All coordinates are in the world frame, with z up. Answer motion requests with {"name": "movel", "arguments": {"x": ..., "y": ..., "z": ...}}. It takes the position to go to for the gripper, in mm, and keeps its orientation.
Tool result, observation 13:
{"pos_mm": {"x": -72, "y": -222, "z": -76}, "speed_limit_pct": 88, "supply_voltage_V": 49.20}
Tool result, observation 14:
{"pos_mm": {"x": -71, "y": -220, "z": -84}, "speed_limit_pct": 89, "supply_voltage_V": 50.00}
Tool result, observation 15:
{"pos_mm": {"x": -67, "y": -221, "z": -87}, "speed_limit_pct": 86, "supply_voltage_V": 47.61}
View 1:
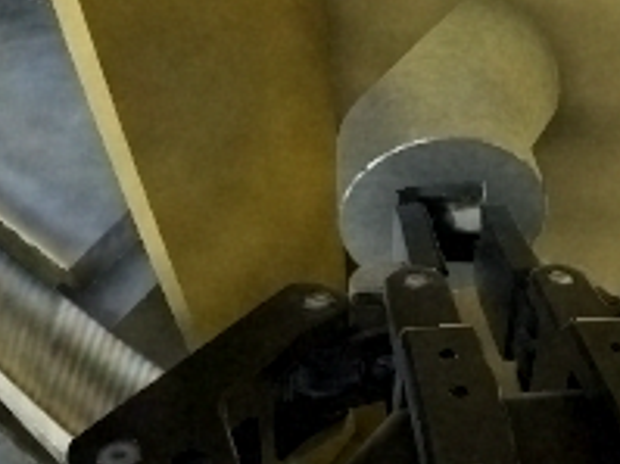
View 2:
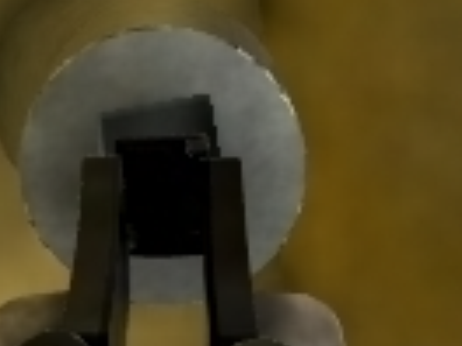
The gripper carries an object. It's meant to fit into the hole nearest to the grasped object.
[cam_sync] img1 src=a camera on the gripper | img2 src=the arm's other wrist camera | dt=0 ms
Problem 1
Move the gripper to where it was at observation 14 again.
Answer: {"name": "movel", "arguments": {"x": -71, "y": -220, "z": -84}}

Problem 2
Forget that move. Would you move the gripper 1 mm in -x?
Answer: {"name": "movel", "arguments": {"x": -68, "y": -221, "z": -87}}
